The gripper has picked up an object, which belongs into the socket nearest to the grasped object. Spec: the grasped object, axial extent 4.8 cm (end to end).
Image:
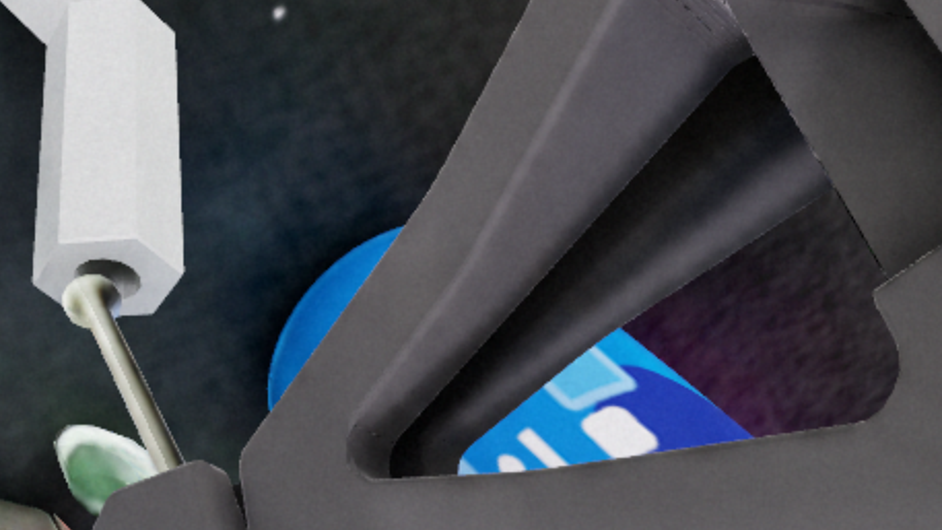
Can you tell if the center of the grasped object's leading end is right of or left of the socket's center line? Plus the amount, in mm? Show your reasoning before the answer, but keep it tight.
Leading end at (90, 297), socket at (107, 280)
Gap along the axis ≈ 2.4 mm
Pushed straight in, it lands at (90, 281)
Its miss has a component of 16.4 px left
Scale that way ≈ 7.93 px/mm
Offset = 16.4 / 7.93 = 2.1 mm
=> 2.1 mm left
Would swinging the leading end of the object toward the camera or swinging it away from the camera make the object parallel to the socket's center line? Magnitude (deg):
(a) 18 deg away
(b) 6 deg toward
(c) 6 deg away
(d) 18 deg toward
d
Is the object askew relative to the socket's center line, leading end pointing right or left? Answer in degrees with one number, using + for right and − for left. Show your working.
Leading end at (90, 297)
20 mm back along its center line: (137, 407)
If it were straight, that would be at (87, 445)
The difference has a component of 49.5 px right
At about 8.87 px/mm, that's 49.5 / 8.87 = 5.6 mm
Its back end leans asin(5.6 / 20) = 16° that way, so its leading end points left
=> -16
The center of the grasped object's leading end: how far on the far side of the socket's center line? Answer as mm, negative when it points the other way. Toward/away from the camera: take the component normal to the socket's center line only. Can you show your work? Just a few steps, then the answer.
Leading end at (90, 297), socket at (107, 280)
Gap along the axis ≈ 2.4 mm
Pushed straight in, it lands at (90, 281)
Its miss has a component of 2.1 px away from the camera
Scale that way ≈ 4.57 px/mm
Offset = 2.1 / 4.57 = 0.5 mm
=> 0.5
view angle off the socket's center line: 55 deg
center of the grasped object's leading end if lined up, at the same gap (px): (107, 295)
